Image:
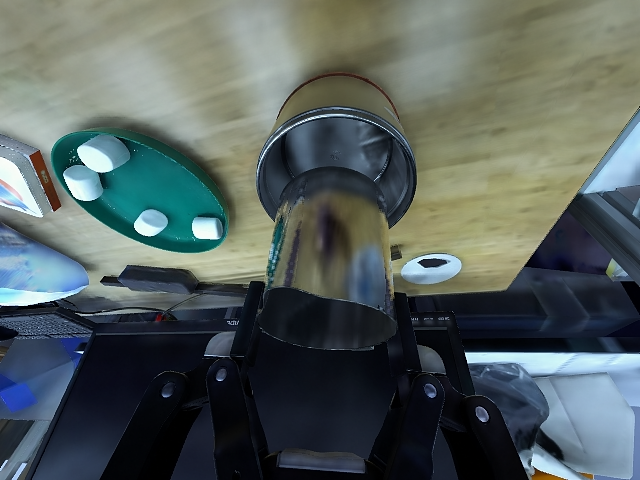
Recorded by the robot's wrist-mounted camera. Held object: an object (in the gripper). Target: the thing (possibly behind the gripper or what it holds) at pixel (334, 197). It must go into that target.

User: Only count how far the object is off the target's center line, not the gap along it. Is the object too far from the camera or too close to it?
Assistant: Too far from the camera, by 10.9 mm.
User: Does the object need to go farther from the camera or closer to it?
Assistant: Closer to the camera, by 10.9 mm.
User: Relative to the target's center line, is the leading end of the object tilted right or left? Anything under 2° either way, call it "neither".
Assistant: neither
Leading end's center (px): (331,213)
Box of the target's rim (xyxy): [259, 117, 412, 244]
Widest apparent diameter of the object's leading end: 107 px
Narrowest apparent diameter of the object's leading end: 81 px
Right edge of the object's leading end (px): (385,215)
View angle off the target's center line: 39°
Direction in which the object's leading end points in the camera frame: [0.07, -0.75, 0.65]
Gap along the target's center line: 5.7 mm
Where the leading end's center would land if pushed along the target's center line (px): (331,208)
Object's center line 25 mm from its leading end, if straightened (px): (330,239)
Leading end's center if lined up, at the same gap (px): (333,202)
